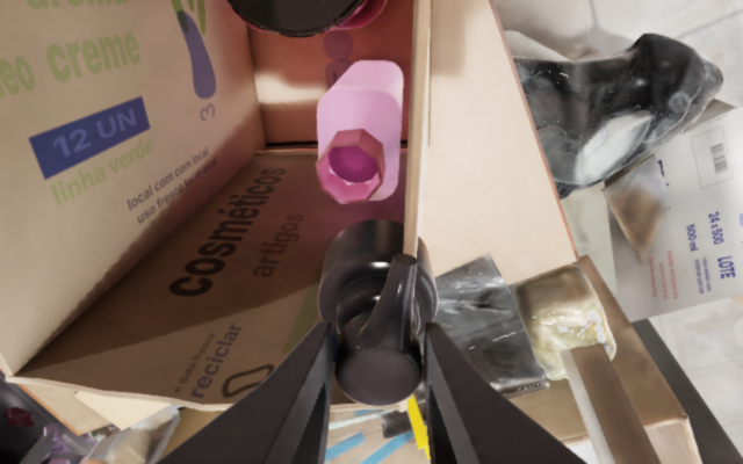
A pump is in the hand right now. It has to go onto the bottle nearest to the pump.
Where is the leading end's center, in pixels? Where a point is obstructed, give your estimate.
(377, 266)
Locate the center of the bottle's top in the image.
(349, 174)
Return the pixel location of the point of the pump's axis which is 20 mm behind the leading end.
(377, 303)
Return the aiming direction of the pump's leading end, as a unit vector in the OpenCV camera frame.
[0.00, -0.47, 0.88]
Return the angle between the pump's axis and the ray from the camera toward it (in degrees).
32
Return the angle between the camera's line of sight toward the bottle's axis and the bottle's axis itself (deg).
23
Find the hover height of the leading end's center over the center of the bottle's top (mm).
54.1
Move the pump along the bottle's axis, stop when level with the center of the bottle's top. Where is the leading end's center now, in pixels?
(386, 197)
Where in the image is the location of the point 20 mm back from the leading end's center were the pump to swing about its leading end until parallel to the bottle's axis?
(372, 304)
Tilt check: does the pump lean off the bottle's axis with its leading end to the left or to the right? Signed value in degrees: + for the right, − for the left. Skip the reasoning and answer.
-4
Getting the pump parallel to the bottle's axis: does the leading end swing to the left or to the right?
Right
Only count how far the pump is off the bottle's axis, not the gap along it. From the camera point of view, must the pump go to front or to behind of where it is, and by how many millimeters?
To front, 6.6 mm
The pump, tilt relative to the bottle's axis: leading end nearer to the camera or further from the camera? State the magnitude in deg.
2° further
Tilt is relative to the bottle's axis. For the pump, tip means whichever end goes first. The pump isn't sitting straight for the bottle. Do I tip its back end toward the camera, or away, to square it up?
Away
